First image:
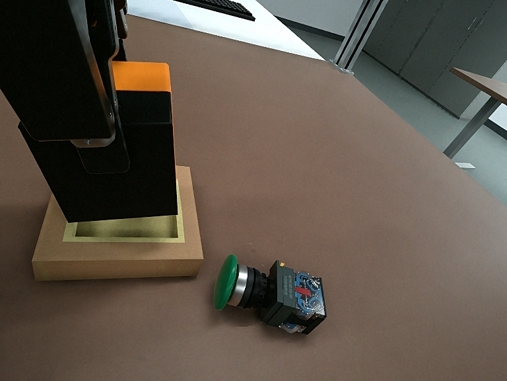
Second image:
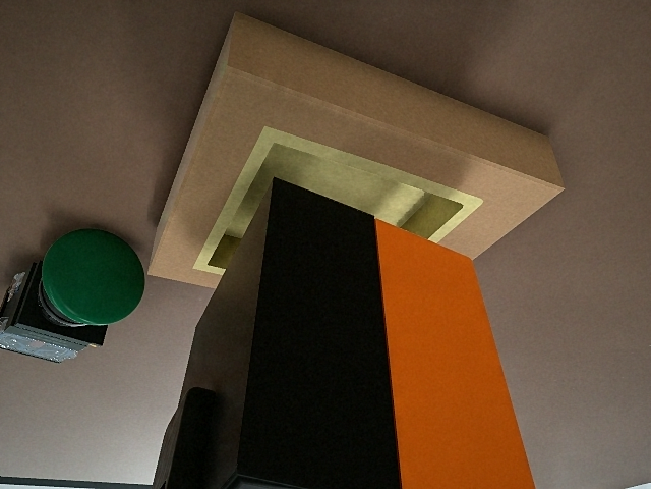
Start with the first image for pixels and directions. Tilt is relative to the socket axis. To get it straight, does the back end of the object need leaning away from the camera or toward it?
Away from the camera
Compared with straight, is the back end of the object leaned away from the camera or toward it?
Toward the camera
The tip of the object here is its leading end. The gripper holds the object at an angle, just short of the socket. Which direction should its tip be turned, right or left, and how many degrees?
Left, 12 degrees
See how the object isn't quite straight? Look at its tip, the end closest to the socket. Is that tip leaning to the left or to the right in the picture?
Right
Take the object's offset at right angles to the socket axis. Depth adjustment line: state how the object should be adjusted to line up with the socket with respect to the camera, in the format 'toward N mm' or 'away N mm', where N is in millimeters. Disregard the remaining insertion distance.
away 2.0 mm
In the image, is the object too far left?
Yes
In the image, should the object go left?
No
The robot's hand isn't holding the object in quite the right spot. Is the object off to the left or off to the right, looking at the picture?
It's off to the left.
